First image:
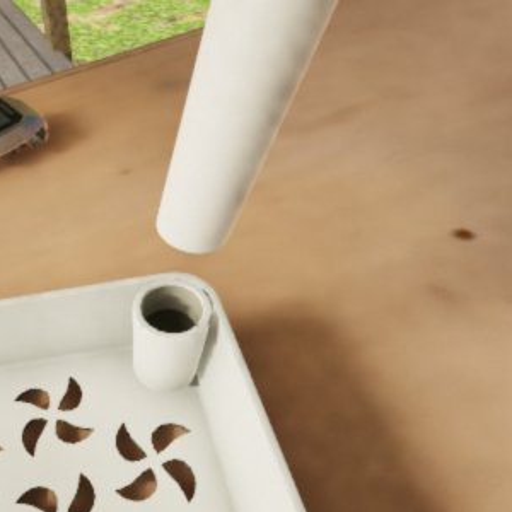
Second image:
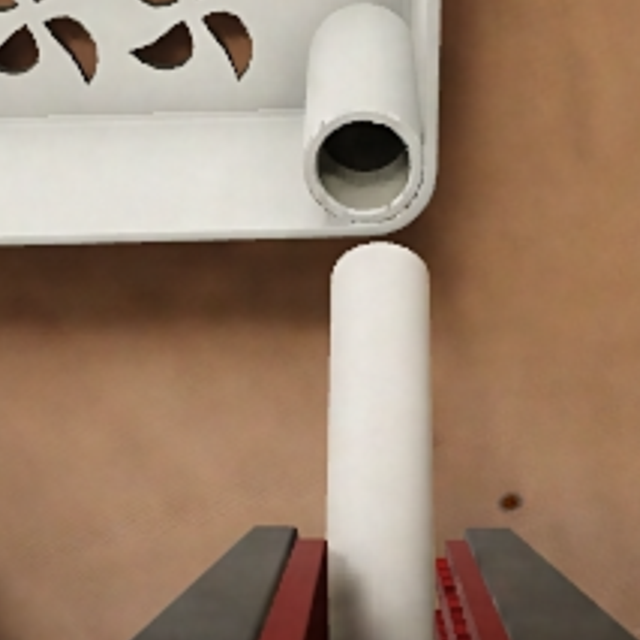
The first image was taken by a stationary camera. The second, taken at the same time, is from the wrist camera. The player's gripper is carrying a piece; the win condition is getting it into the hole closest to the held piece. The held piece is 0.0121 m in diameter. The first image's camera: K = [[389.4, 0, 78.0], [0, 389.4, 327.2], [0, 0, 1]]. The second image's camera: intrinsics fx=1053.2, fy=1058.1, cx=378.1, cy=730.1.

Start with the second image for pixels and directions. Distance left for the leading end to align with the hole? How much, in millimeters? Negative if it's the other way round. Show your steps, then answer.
Leading end at (380, 279), hole at (363, 169)
Gap along the axis ≈ 18.9 mm
Pushed straight in, it lands at (379, 185)
Its miss has a component of 15.7 px right
Scale that way ≈ 7.51 px/mm
Offset = 15.7 / 7.51 = 2.1 mm
Final answer: +2.1
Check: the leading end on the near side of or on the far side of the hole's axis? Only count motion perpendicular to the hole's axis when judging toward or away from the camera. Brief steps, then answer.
The second image: leading end at (380, 279), hole at (363, 169)
The first image: leading end at (191, 228), hole at (172, 307)
Let g be the gap along the axis, d the offset away from the second image's camera, and s the offset to the right in the second image
s ≈ 2.1 mm
In the second image it looks 12.1 mm out along the axis: 0.54 g + 0.84 d - 0.01 s = 12.1
In the first image it looks 1.5 mm across the axis (right is positive): 0.95 d - 0.31 s = 1.5
Solving: g = 18.9 mm, d = 2.3 mm
Final answer: Far side
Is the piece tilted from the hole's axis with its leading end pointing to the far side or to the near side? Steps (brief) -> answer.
Leading end at (380, 279)
30 mm back along its center line: (380, 484)
If it were straight, that would be at (382, 458)
The difference has a component of 27.8 px to the far side
At about 6.23 px/mm, that's 27.8 / 6.23 = 4.5 mm
Its rear end leans asin(4.5 / 30) = 9° that way, so its leading end points to the near side
Final answer: Near side
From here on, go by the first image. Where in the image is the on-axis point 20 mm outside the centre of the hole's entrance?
(182, 234)
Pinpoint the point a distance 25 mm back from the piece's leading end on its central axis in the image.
(249, 63)
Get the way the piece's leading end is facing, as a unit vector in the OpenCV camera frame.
[-0.03, 0.56, 0.82]
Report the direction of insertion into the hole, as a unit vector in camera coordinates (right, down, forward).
[0.12, 0.56, 0.82]
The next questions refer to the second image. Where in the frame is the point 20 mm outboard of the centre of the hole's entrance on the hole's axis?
(363, 269)
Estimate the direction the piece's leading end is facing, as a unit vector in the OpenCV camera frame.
[0.00, -0.94, 0.35]
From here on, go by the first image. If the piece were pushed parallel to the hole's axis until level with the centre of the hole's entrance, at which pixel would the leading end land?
(180, 297)
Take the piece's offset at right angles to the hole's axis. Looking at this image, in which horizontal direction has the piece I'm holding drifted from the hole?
To the right.
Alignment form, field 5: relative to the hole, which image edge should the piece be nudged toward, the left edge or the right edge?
Left edge
